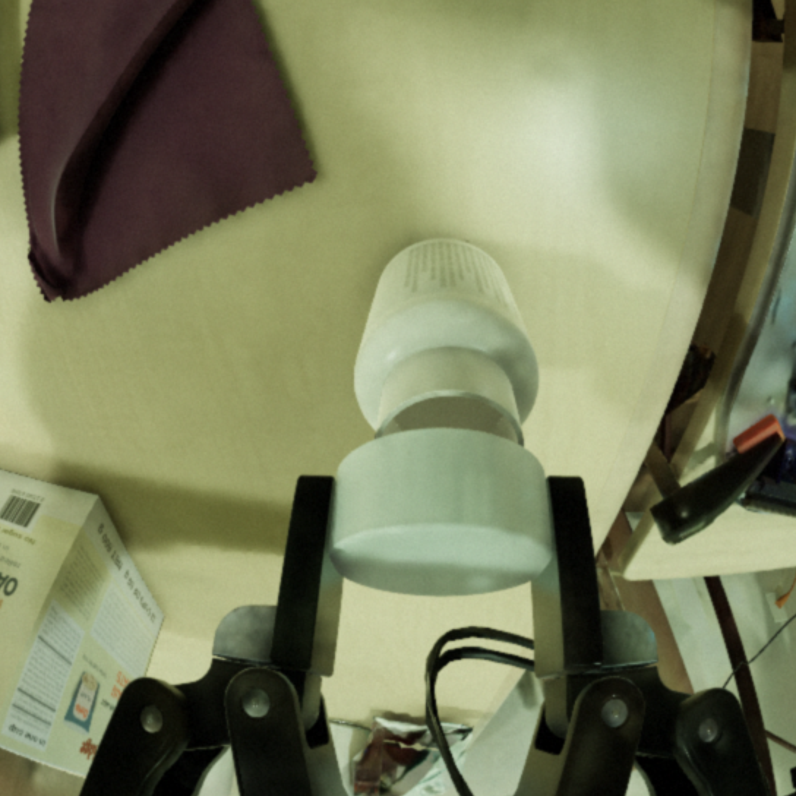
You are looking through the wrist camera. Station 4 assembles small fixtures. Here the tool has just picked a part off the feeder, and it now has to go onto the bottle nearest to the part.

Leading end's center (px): (440, 487)
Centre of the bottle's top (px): (449, 453)
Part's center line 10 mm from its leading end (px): (440, 531)
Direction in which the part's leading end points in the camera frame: [0.05, -0.86, 0.52]
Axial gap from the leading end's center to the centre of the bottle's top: 9.2 mm
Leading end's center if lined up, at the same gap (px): (449, 482)
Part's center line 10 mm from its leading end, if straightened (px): (440, 524)
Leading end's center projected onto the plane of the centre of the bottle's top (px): (440, 457)

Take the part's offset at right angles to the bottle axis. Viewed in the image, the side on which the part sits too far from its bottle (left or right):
Left

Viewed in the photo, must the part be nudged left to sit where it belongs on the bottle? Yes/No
No

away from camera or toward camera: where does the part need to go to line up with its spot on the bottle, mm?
toward camera, 1.4 mm

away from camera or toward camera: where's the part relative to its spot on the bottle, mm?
away from camera, 1.4 mm

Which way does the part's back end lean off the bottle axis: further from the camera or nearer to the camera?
Further

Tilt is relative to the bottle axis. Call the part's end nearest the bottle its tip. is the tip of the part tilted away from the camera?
no
